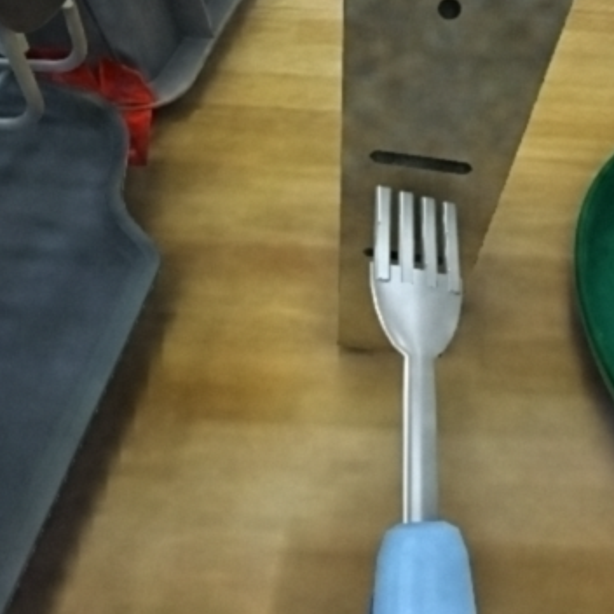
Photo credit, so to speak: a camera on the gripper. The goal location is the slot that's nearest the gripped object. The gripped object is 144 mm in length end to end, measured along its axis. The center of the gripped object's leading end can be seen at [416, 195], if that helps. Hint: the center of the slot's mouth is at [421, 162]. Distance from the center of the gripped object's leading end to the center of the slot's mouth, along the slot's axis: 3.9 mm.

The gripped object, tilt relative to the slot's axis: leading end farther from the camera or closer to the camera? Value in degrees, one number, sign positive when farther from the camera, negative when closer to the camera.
-10
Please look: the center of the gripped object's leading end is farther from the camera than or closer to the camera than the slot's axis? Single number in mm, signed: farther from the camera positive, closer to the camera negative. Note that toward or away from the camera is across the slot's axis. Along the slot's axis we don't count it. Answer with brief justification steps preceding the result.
Leading end at [416, 195], slot at [421, 162]
Gap along the axis ≈ 3.9 mm
Pushed straight in, it lands at [418, 180]
Its miss has a component of 18.6 px farther from the camera
Scale that way ≈ 3.43 px/mm
Offset = 18.6 / 3.43 = 5.4 mm
=> 5.4
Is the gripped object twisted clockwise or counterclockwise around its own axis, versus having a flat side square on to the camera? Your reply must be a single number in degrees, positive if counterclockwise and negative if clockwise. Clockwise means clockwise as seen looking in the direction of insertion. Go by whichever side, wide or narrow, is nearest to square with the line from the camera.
-26
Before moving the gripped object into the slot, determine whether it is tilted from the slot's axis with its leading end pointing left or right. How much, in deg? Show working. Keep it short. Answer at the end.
Leading end at [416, 195]
50 mm back along its center line: [420, 477]
If it were straight, that would be at [391, 467]
The difference has a component of 30.9 px right
At about 6.92 px/mm, that's 30.9 / 6.92 = 4.5 mm
Its tail end leans asin(4.5 / 50) = 5° that way, so its leading end points left
=> left, 5 degrees
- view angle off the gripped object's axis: 59 degrees
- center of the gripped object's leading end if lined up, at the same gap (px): [420, 176]
